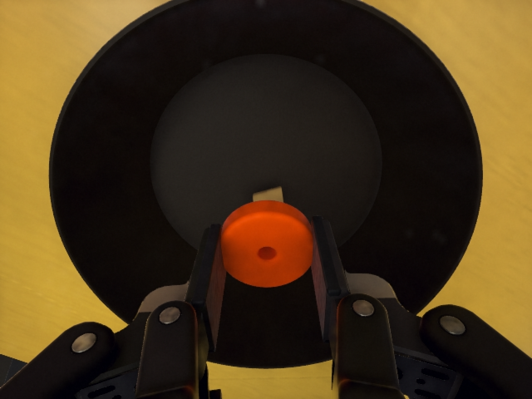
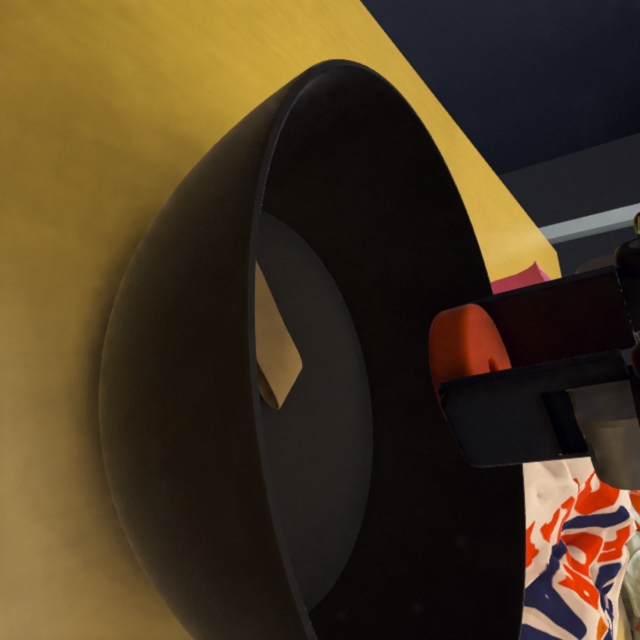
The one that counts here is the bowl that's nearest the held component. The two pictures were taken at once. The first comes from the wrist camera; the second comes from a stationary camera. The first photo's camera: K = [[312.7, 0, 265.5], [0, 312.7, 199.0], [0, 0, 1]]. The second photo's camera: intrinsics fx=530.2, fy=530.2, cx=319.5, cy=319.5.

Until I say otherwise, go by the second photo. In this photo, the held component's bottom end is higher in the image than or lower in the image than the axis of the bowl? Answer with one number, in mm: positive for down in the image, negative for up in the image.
0

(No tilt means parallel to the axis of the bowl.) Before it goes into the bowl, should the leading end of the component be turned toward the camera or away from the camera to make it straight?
toward

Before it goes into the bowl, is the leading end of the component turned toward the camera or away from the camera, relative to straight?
away

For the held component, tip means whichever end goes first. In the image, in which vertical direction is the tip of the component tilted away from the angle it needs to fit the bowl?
Down

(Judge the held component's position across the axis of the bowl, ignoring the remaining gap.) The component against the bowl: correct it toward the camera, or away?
away

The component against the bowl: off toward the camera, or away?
toward the camera
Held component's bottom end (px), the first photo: [266, 237]
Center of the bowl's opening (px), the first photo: [265, 232]
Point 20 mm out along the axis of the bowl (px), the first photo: [264, 263]
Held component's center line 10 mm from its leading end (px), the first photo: [266, 254]
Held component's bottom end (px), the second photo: [457, 378]
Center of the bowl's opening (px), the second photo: [447, 380]
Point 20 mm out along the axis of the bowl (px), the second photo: [524, 370]
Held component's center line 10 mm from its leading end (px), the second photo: [493, 370]
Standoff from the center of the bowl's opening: 3 mm
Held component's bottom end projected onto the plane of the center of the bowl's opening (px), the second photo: [446, 379]
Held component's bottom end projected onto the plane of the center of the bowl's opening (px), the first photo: [266, 233]
